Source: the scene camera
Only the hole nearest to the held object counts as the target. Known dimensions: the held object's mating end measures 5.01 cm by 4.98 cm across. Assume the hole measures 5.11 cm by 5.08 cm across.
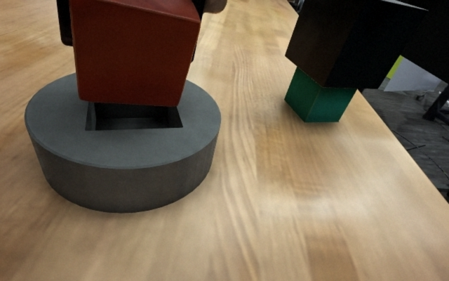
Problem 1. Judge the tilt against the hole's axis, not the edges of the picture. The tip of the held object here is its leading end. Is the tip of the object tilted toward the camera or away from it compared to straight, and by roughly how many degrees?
Away from the camera, 10.7°

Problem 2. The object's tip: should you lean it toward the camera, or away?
toward

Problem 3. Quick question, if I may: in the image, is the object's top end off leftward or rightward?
It is off 5.9° rightward.

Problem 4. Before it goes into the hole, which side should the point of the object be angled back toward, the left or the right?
It should be angled back toward the right.

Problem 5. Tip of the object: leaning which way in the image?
Left

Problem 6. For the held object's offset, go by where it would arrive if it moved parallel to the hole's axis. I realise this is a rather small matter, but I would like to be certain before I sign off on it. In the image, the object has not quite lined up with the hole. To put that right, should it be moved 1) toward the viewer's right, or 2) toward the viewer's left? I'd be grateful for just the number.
1

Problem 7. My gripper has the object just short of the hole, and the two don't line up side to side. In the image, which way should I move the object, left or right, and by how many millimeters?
Right, 2.2 mm

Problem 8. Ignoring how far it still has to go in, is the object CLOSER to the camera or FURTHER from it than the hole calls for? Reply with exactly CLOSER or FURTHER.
FURTHER
